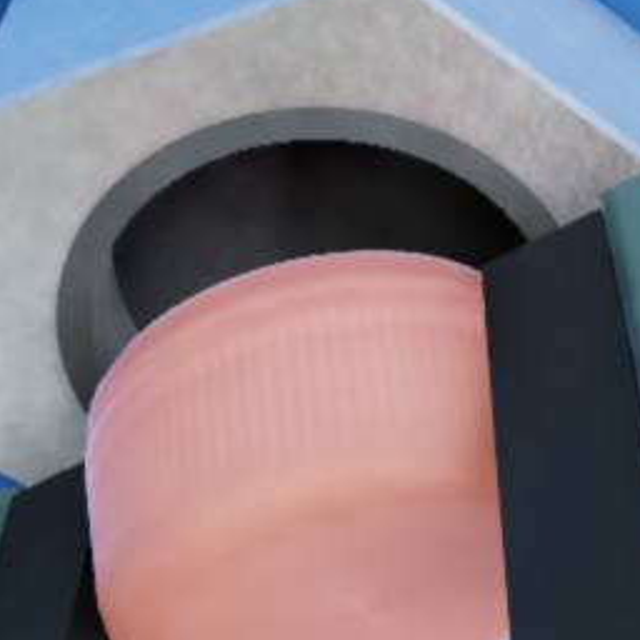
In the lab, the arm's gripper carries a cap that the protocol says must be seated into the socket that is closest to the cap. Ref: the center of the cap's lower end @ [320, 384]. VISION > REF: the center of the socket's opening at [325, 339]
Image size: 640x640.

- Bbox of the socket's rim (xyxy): [91, 141, 553, 507]
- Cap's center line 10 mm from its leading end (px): [351, 530]
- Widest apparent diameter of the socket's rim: 462 px
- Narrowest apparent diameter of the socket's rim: 366 px
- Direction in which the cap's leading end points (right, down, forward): [-0.24, -0.77, 0.59]
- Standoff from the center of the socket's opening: 7.2 mm
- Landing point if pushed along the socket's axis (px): [324, 313]

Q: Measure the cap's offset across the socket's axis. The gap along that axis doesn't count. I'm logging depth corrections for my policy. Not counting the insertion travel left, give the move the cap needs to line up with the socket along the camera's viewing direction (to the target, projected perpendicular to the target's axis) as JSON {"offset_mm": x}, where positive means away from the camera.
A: {"offset_mm": 2.1}

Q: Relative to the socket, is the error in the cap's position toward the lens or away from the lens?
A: Toward the lens

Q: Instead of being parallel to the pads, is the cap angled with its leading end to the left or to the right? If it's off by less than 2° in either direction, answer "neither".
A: neither

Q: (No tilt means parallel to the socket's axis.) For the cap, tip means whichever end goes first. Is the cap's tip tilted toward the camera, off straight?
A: Yes.

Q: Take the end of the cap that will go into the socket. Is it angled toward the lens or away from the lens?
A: Toward the lens

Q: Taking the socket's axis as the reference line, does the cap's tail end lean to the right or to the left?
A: Right
